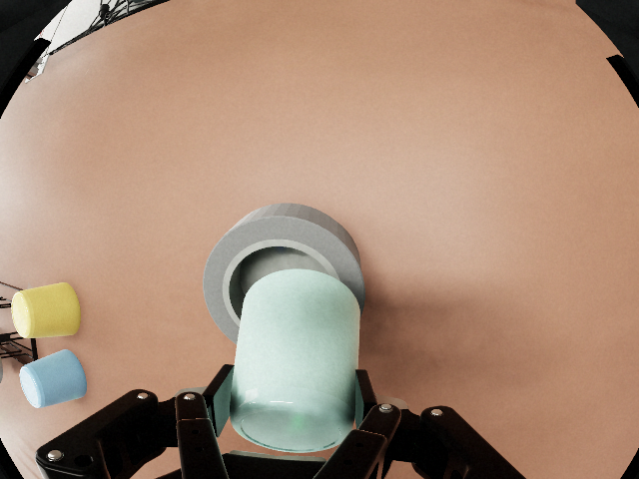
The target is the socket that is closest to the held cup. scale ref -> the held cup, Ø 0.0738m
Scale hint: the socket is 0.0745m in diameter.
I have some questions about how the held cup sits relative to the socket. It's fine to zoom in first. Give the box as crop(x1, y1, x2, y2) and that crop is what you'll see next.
crop(150, 170, 450, 470)
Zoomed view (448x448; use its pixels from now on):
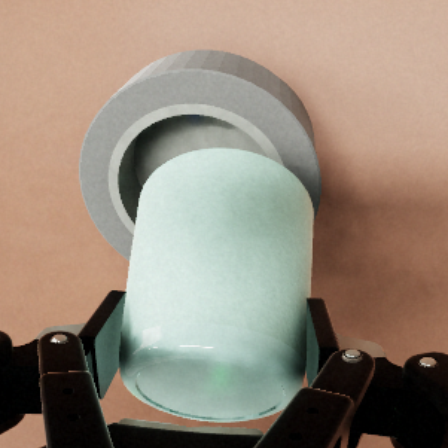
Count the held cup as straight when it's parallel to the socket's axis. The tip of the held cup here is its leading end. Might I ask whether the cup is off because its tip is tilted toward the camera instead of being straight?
Yes
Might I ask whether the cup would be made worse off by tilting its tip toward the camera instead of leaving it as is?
Yes
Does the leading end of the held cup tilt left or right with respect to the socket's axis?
Left
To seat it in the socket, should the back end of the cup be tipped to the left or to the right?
left
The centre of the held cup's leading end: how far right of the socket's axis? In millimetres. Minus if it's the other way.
15.3
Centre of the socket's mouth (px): [196, 191]
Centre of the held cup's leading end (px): [225, 217]
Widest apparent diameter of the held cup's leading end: 174 px
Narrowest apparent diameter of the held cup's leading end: 124 px
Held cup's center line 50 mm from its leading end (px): [216, 316]
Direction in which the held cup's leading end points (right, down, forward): [0.02, -0.51, 0.86]
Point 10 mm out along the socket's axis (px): [192, 201]
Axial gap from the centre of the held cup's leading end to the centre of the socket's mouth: 19.3 mm
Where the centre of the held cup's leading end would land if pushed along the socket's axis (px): [229, 196]
